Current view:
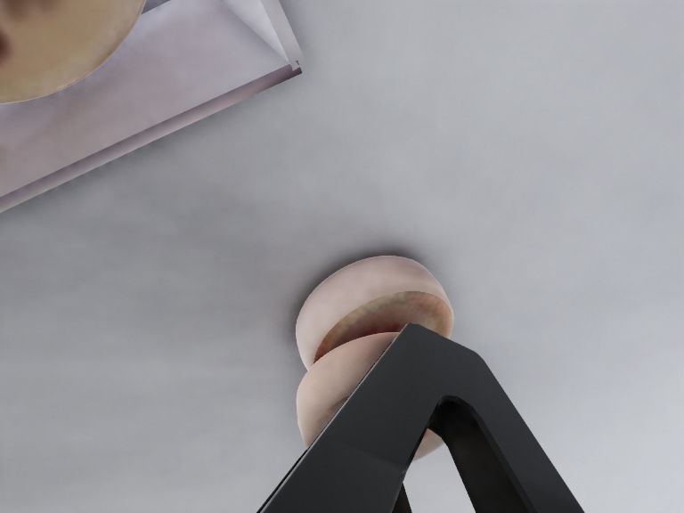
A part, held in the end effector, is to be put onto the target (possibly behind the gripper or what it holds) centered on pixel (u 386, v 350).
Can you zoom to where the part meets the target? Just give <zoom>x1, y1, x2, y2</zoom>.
<zoom>160, 203, 470, 513</zoom>
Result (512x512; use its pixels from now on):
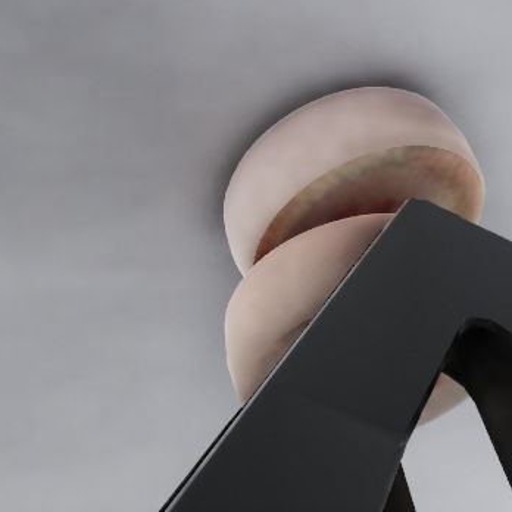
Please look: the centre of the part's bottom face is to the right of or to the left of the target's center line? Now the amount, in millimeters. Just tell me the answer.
Left, 4.1 mm
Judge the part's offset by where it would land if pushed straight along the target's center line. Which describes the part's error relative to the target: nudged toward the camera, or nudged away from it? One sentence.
It's nudged away from the camera.
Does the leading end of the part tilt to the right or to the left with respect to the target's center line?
Right
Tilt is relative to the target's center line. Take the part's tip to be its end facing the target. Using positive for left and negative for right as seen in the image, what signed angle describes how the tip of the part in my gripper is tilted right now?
-8.4°
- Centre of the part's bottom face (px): (352, 292)
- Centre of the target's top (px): (373, 243)
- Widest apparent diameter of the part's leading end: 263 px
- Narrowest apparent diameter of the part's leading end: 152 px
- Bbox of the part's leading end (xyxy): [222, 204, 477, 368]
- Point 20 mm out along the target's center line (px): (462, 407)
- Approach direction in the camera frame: [-0.35, -0.63, 0.69]
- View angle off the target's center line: 54.6°
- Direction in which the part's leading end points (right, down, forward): [-0.21, -0.68, 0.70]
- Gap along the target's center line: 3.0 mm
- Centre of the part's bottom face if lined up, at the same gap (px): (385, 265)
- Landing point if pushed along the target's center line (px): (341, 270)
